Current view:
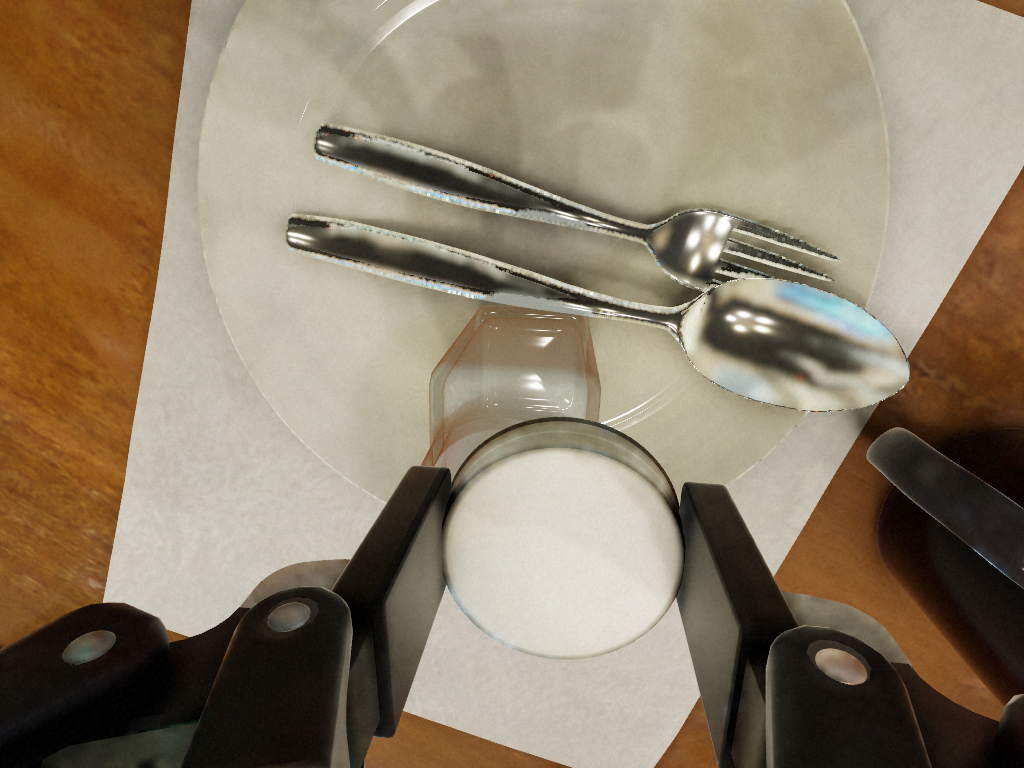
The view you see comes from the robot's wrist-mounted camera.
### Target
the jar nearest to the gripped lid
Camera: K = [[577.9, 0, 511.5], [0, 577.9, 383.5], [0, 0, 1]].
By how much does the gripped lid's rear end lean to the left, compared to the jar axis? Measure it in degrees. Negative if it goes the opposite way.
0.3
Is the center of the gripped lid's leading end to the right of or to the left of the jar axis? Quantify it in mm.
12 mm right
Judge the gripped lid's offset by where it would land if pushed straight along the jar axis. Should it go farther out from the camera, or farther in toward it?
Farther out from the camera, 4 mm.
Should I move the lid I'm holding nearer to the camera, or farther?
I should move it farther.
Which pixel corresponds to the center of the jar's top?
[502, 499]
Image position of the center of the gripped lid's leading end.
[560, 525]
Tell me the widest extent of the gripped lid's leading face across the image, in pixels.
235
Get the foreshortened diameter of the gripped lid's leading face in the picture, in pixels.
207
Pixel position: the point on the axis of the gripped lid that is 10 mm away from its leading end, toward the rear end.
[559, 555]
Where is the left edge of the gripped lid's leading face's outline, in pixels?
[445, 509]
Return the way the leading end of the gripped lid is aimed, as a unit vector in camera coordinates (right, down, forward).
[0.09, -0.29, 0.95]
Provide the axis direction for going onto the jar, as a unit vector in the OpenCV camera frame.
[0.09, -0.31, 0.95]
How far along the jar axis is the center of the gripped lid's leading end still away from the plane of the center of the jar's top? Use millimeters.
13 mm
